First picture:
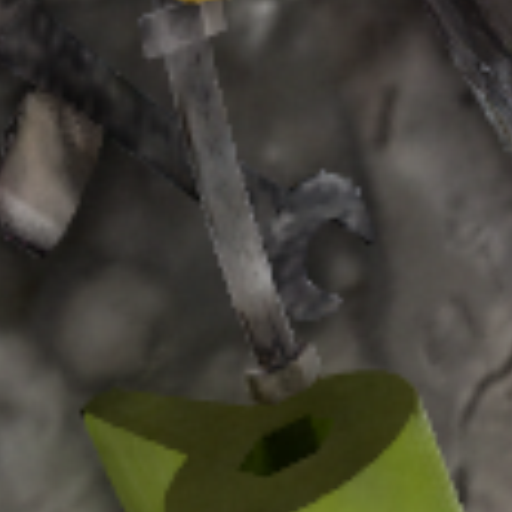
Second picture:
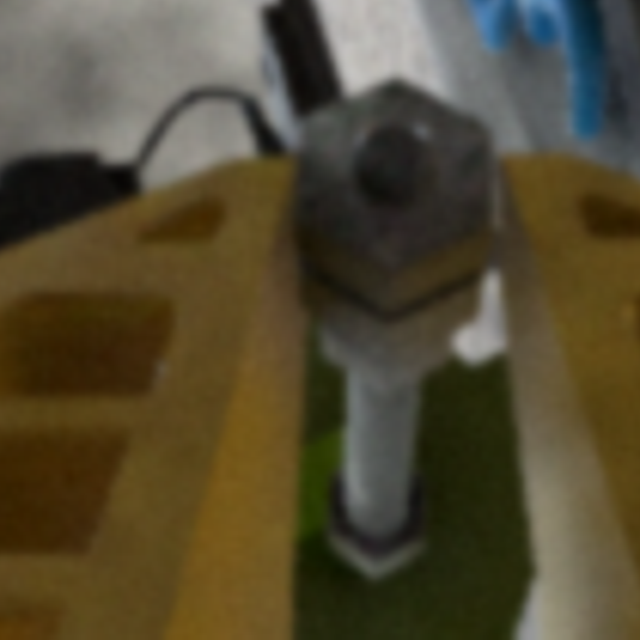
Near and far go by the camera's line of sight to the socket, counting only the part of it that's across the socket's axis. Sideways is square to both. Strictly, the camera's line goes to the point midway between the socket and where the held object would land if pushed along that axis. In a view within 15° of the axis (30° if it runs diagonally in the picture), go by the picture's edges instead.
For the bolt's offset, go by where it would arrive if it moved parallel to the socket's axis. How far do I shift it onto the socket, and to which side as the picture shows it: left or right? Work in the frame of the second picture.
3 mm to the left
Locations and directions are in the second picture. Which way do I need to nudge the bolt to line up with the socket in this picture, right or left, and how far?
Left, 3 mm
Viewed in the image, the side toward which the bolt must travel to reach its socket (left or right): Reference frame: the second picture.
Left
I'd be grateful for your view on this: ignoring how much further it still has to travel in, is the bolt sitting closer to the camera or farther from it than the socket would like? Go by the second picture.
closer
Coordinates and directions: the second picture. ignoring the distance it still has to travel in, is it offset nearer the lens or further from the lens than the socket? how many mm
nearer the lens, 3 mm
